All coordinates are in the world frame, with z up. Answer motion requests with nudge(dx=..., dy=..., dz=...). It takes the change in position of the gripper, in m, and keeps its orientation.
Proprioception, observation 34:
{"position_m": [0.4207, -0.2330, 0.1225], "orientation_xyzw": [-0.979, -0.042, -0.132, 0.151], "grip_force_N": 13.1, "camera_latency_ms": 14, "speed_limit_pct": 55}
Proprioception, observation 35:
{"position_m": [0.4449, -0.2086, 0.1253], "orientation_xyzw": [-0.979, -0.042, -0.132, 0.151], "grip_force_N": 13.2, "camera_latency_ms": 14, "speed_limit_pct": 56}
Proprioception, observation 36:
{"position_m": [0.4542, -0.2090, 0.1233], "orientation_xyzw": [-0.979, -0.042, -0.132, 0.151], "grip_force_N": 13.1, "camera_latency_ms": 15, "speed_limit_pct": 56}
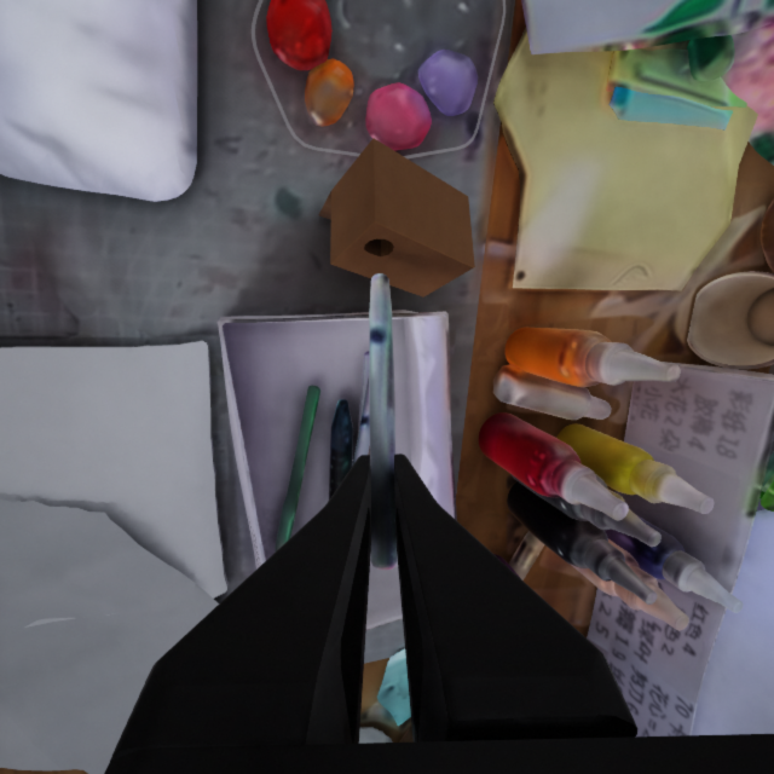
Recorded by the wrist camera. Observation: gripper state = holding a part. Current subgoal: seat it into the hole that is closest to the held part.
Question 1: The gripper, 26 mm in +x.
nudge(dx=0.0260, dy=0.0000, dz=0.0000)
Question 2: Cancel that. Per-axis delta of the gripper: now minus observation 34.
[0.0335, 0.0240, 0.0008]
